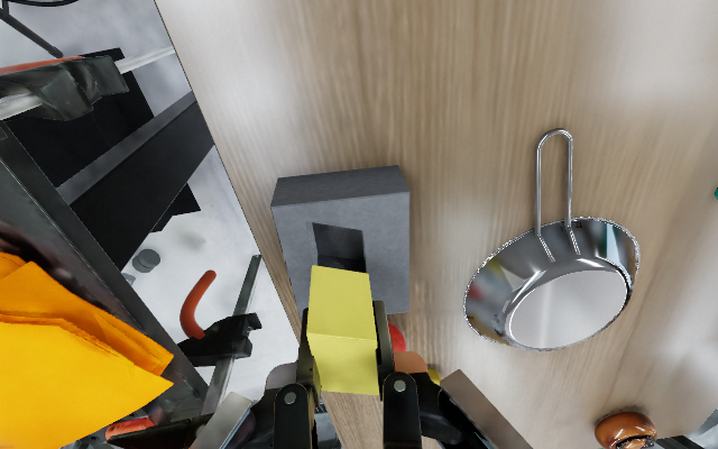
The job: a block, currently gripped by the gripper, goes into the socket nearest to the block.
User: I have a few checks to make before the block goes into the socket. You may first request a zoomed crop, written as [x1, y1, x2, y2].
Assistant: [220, 189, 480, 449]
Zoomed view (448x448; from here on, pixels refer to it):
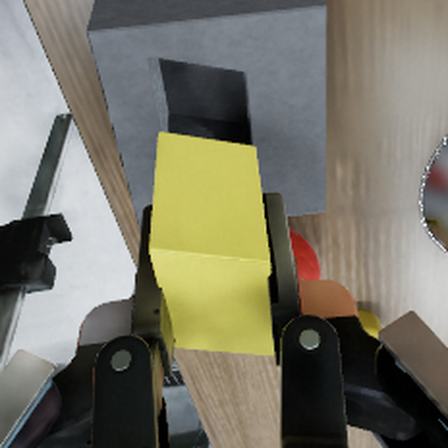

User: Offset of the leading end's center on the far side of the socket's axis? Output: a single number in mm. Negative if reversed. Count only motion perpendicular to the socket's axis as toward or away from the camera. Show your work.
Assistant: Leading end at (214, 187), socket at (205, 116)
Gap along the axis ≈ 23.5 mm
Pushed straight in, it lands at (211, 135)
Its miss has a component of 19.0 px to the far side
Scale that way ≈ 2.33 px/mm
Offset = 19.0 / 2.33 = 8.2 mm
Answer: 8.2

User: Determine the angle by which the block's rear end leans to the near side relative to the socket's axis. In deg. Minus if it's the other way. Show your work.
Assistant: If it were straight, the block would be seen about 46° from end-on
It's seen about 46° from end-on
Its rear end leans 46 - 46 = 0°
Answer: 0

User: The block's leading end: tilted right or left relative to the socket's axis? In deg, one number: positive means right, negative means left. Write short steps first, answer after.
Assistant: Leading end at (214, 187)
30 mm back along its center line: (218, 272)
If it were straight, that would be at (219, 272)
The difference has a component of 1.8 px left
At about 3.89 px/mm, that's 1.8 / 3.89 = 0.5 mm
Its rear end leans asin(0.5 / 30) = 1° that way, so its leading end points right
Answer: 1
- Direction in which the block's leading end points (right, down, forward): [-0.06, -0.55, 0.83]
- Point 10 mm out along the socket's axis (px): (205, 137)
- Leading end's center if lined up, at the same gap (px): (207, 167)
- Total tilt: 1°
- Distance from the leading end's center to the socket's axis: 8.3 mm
